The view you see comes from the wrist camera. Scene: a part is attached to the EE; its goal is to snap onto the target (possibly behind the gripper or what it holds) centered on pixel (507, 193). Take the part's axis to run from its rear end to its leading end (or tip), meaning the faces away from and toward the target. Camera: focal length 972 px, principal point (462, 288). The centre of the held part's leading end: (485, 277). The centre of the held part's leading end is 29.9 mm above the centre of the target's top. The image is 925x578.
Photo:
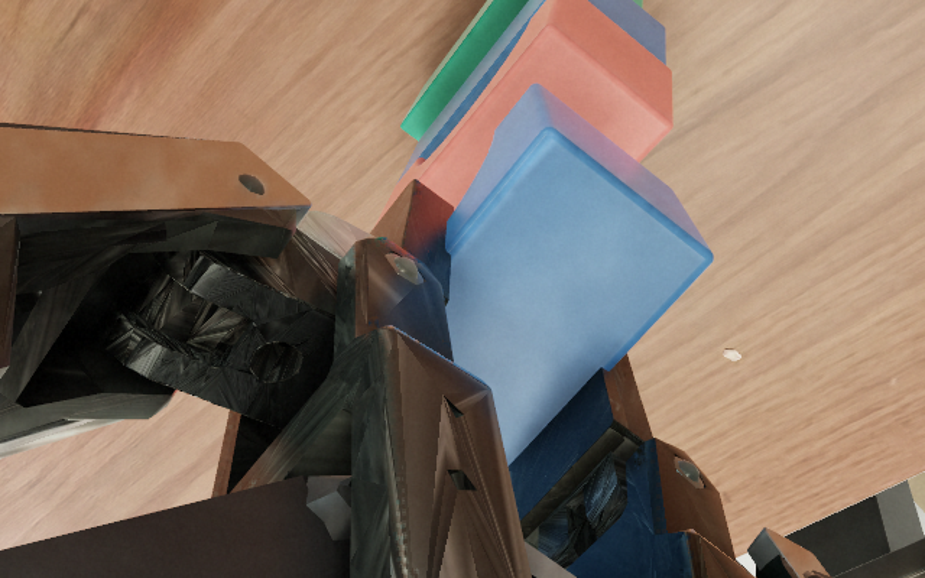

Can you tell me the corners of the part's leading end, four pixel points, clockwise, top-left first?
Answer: (534, 78), (675, 190), (444, 447), (310, 358)

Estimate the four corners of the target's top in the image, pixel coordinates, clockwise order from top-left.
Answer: (548, 21), (678, 127), (474, 333), (358, 250)

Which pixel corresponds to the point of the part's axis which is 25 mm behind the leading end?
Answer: (486, 345)

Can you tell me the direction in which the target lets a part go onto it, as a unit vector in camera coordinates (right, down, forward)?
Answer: [0.17, -0.53, 0.83]

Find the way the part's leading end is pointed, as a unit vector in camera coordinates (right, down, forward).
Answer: [0.02, -0.39, 0.92]

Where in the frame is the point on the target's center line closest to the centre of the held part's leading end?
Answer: (483, 274)

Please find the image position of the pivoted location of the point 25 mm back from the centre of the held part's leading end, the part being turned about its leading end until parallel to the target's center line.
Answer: (459, 368)

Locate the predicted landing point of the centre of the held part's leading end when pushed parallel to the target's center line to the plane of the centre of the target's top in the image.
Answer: (509, 196)

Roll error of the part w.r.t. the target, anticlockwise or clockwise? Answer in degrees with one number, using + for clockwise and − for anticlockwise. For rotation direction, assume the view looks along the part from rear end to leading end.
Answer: 0

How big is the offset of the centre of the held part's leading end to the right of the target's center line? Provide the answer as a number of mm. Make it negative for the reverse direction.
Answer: 0.5

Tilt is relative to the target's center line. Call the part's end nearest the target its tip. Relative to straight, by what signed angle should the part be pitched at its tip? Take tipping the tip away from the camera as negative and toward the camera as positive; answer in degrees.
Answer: +11°

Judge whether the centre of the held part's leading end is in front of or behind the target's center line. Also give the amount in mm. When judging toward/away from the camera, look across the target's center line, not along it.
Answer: behind, 0.4 mm

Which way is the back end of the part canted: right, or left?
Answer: It's canted right.

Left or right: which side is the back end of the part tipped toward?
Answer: Right
